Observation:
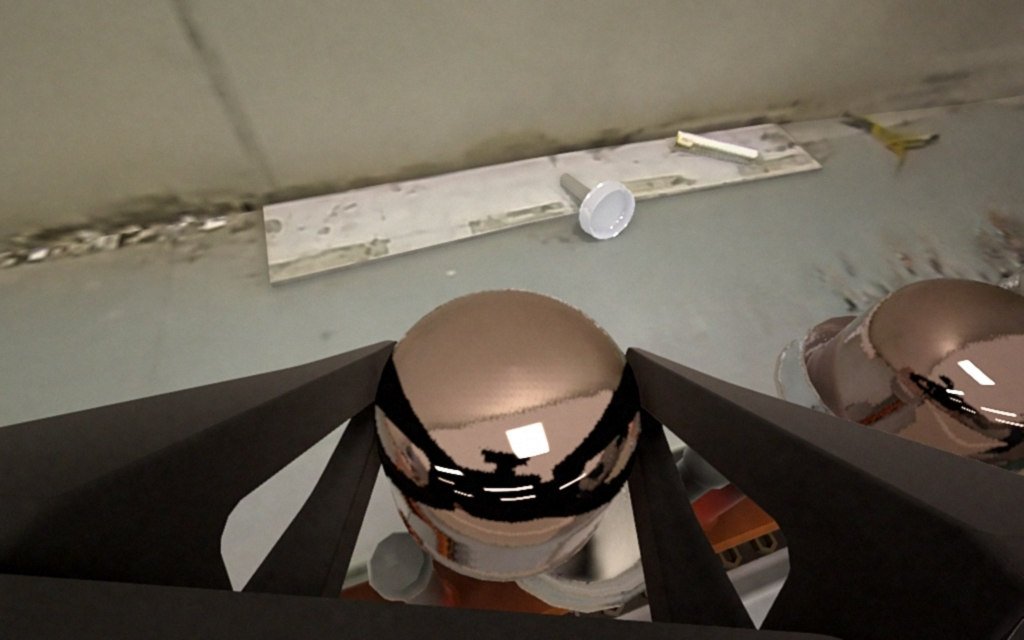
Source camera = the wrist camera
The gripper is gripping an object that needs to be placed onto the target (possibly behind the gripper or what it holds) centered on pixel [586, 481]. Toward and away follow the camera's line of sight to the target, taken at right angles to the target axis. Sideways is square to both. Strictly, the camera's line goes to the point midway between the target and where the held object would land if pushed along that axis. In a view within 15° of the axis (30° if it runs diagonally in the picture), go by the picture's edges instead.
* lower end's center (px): (502, 455)
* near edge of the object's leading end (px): (456, 572)
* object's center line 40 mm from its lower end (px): (512, 375)
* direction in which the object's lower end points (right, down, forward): [-0.06, 0.61, 0.79]
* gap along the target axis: 4.4 mm
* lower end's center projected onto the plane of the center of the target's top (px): (502, 461)
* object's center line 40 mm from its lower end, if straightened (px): (510, 378)
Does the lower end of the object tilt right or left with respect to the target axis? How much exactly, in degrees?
0°
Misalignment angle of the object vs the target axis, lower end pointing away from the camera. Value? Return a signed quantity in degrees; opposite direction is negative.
-1
